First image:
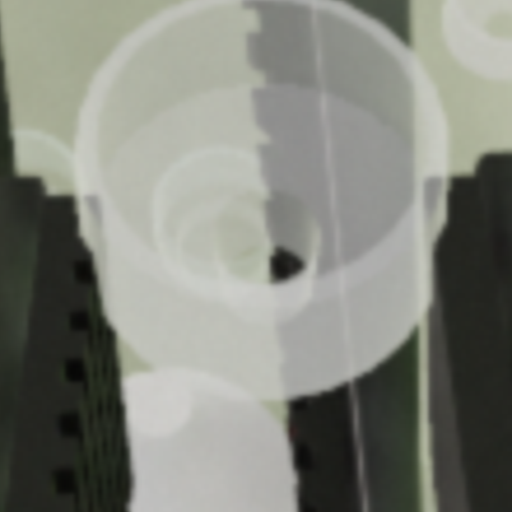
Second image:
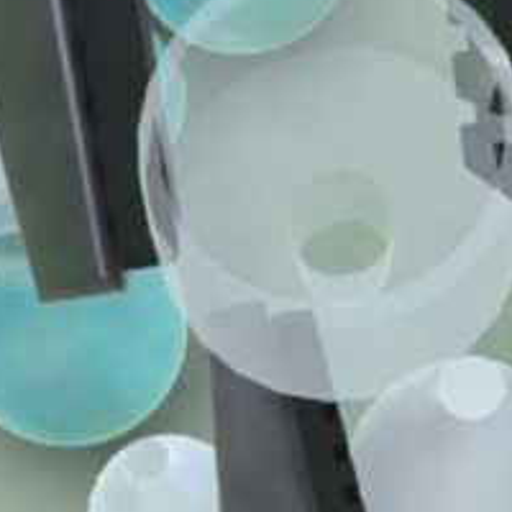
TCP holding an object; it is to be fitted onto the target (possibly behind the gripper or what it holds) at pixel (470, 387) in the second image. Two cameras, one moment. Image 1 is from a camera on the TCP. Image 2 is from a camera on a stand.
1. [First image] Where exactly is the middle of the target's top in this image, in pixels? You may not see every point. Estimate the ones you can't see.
[158, 404]
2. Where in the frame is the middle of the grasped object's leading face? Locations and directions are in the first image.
[266, 284]
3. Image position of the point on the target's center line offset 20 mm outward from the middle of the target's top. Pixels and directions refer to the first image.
[137, 288]
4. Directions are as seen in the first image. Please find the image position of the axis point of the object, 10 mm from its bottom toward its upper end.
[264, 202]
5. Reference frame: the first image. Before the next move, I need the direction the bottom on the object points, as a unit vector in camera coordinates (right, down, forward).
[-0.07, 0.45, 0.89]
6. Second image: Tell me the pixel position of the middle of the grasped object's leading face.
[345, 263]
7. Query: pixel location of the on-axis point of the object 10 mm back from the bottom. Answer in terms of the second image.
[337, 193]
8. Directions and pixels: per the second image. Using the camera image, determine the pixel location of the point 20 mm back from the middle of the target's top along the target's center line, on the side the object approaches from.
[476, 258]
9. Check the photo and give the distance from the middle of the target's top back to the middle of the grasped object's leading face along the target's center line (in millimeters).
20.9
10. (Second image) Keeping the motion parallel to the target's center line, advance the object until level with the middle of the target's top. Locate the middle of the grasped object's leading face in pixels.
[358, 397]
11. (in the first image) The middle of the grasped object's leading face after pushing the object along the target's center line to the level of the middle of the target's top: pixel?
[271, 406]
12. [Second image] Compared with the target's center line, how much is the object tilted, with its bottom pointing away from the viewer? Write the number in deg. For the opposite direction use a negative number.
4
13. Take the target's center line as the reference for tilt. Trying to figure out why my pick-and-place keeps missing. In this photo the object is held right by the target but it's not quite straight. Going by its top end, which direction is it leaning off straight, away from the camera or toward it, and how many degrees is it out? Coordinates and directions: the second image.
Toward the camera, 4°
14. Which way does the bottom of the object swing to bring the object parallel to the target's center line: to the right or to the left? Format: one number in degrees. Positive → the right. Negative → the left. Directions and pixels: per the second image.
0
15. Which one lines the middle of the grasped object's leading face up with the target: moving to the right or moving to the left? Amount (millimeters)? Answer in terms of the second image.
7.5 mm right
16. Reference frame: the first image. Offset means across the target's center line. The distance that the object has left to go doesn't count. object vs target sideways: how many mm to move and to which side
7.5 mm, left
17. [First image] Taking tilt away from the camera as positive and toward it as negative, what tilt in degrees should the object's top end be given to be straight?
-4°
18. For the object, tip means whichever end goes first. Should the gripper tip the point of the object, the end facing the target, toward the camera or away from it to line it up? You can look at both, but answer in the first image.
Away from it
